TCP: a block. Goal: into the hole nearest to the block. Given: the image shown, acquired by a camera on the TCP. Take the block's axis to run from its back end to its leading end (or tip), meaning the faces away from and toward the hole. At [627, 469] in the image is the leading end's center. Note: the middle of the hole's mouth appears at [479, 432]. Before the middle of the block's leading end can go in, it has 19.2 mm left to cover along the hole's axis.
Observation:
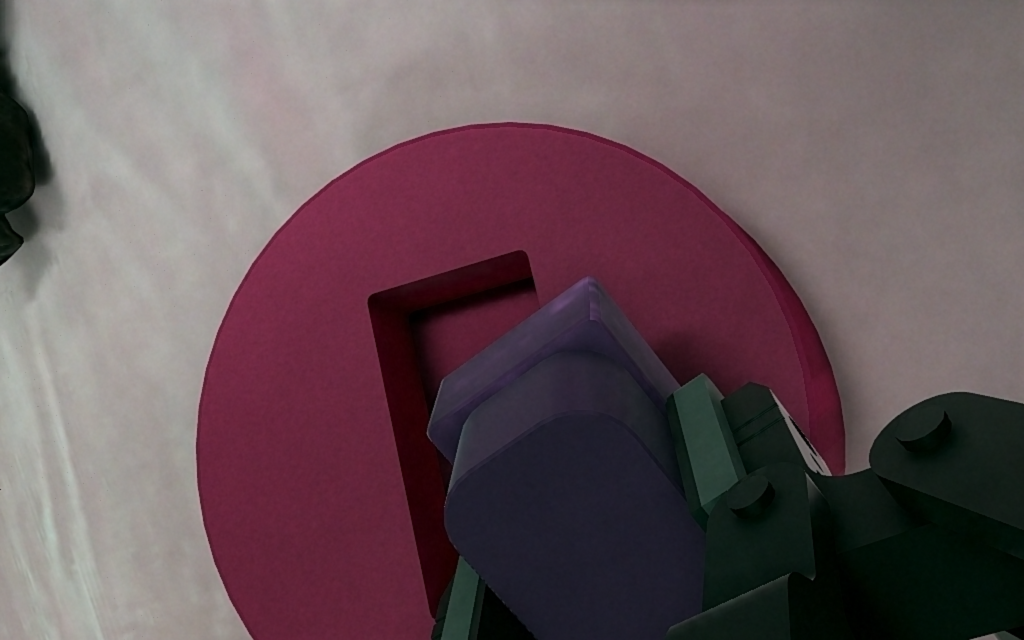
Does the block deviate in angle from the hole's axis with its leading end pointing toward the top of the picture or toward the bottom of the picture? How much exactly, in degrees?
up, 28°

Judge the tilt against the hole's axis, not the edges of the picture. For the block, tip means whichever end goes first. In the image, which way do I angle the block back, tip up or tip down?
Tip down

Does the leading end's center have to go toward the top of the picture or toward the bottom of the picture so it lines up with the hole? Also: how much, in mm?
up, 7 mm

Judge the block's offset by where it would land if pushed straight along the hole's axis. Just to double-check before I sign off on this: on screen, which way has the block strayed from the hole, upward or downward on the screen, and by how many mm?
Downward, 7 mm

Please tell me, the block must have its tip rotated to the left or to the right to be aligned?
To the right.

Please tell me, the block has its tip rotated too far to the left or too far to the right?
Too far to the left.

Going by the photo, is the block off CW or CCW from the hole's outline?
It's off 20° CCW.

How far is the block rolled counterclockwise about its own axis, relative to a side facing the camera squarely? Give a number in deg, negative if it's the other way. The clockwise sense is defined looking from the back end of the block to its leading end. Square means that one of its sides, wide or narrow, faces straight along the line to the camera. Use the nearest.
30
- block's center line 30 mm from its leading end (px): [639, 572]
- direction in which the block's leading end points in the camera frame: [0.05, -0.34, 0.94]
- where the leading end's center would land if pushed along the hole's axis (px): [643, 469]
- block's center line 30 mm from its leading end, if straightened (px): [594, 468]
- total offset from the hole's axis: 33 mm
